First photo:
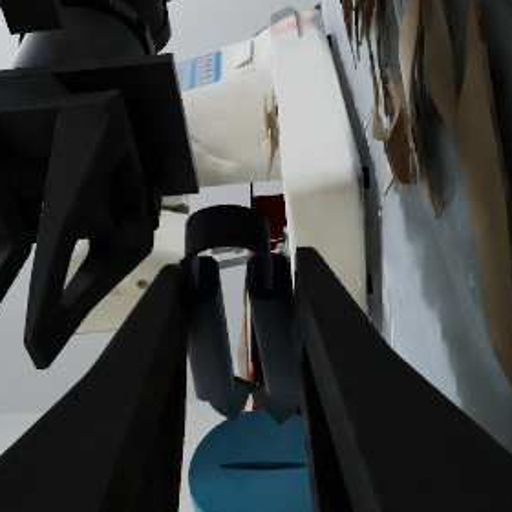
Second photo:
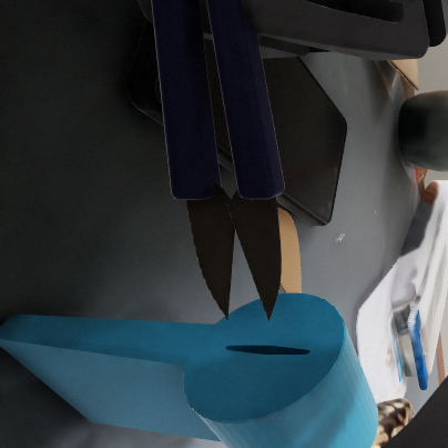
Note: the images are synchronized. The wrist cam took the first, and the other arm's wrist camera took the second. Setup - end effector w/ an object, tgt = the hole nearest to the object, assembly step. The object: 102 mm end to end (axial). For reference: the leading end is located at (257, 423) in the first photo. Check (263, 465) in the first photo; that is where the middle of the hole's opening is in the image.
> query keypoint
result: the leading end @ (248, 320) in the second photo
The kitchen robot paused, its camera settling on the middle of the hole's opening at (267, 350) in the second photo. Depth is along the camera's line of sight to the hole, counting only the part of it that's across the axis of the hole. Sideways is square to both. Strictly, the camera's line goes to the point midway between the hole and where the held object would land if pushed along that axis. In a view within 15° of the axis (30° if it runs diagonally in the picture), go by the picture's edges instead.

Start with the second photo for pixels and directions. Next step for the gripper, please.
Swing the object's back end 18° to the left and 24° toward the viewer, pivoting on its leading end. Move the object 0.6 mm away from the viewer. Then push it straight in.
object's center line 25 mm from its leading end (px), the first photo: (252, 394)
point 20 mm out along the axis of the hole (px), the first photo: (255, 408)
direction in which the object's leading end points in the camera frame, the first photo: [0.08, 0.60, 0.80]
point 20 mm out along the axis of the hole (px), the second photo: (240, 305)
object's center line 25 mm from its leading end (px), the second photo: (234, 225)
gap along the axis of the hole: 14.3 mm
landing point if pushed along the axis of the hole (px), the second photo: (266, 352)
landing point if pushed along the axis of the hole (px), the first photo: (262, 463)
